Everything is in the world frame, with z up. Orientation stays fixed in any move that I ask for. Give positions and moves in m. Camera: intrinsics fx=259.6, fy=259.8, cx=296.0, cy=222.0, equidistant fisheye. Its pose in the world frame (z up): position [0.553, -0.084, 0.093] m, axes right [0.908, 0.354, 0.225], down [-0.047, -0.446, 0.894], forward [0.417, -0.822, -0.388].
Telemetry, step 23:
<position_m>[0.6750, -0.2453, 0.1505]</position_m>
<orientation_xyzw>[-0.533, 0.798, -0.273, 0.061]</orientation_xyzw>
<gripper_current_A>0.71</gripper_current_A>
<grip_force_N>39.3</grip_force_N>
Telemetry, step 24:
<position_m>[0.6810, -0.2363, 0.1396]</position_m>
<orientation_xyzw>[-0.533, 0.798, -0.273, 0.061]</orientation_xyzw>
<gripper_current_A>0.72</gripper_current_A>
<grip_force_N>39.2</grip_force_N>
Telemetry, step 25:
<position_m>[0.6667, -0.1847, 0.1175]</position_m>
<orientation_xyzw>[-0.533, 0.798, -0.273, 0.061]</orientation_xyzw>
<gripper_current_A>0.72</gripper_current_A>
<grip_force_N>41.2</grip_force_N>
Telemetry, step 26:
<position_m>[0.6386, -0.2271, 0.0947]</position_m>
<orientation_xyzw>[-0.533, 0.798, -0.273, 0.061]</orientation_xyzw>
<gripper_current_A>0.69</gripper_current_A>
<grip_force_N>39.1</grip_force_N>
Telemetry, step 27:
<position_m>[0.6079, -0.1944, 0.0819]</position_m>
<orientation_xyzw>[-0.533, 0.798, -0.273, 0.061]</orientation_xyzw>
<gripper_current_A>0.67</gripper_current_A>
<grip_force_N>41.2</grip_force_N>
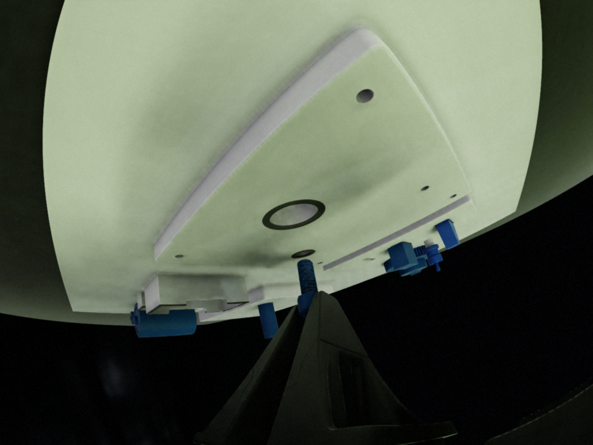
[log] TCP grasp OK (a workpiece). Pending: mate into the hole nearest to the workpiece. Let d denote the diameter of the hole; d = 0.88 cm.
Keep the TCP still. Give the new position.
[0.6079, -0.1944, 0.0819]
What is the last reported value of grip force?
41.2 N
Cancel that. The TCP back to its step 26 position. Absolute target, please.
[0.6386, -0.2271, 0.0947]
